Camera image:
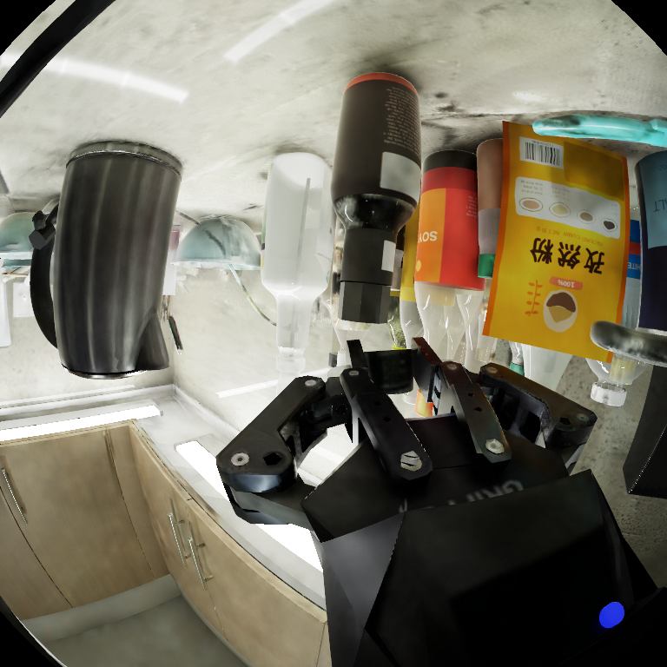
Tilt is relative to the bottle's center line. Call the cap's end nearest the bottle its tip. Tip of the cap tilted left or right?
Left
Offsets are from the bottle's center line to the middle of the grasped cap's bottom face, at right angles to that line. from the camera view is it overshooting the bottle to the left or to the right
to the right
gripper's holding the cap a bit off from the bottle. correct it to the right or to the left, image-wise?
to the left
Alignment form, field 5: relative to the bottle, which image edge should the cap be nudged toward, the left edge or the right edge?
Left edge
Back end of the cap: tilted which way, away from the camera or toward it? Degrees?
Toward the camera, 11°
